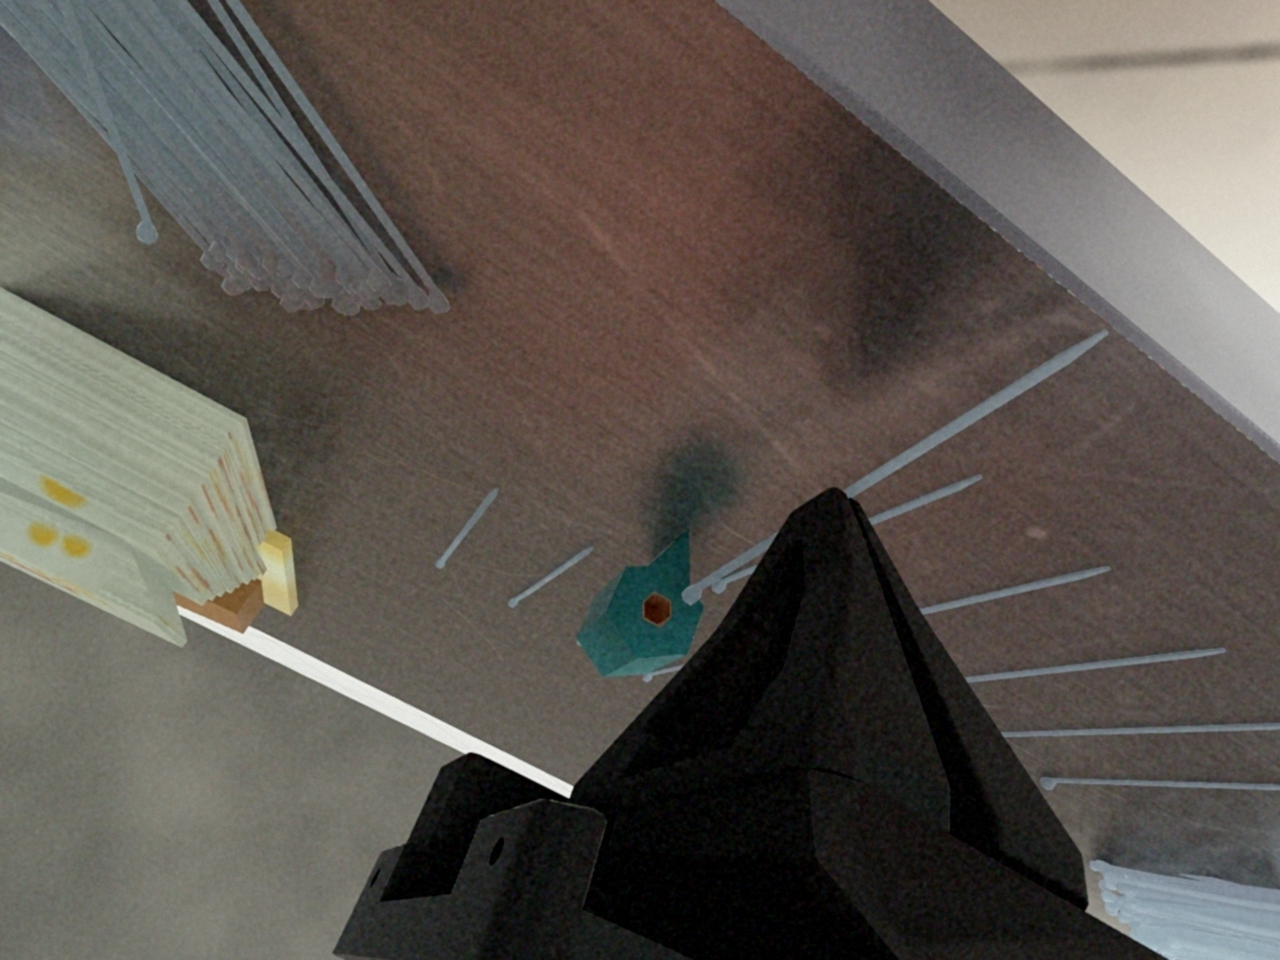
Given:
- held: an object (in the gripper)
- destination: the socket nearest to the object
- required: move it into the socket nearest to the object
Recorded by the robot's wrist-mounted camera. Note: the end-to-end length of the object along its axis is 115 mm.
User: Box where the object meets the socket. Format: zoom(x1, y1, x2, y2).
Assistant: zoom(620, 490, 800, 670)
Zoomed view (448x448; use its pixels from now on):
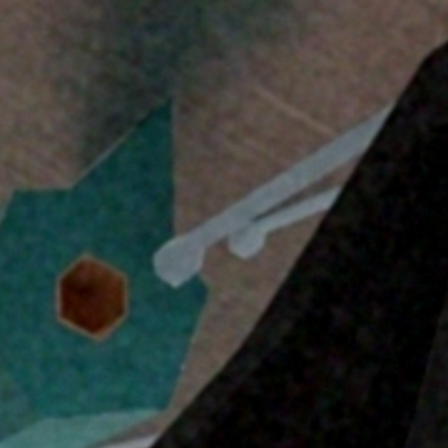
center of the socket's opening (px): (92, 297)
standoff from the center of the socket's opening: 23.7 mm

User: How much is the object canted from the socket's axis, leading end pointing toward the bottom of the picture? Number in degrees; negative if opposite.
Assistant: 7.8

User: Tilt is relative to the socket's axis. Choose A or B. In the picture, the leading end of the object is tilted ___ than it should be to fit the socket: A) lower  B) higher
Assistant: A

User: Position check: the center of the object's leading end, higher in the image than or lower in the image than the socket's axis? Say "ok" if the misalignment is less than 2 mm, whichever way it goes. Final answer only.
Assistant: lower

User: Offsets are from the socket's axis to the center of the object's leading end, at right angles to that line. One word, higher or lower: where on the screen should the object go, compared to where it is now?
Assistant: higher
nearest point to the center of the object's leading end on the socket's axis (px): (165, 246)
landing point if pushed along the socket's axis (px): (89, 318)
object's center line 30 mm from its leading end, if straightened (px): (282, 191)
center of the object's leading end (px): (163, 270)

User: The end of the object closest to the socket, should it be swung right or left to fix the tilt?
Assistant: It should be swung right.

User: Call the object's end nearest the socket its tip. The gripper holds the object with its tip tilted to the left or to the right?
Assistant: The tip is tilted to the left.
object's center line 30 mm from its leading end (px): (339, 160)
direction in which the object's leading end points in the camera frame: [-0.52, 0.48, 0.71]
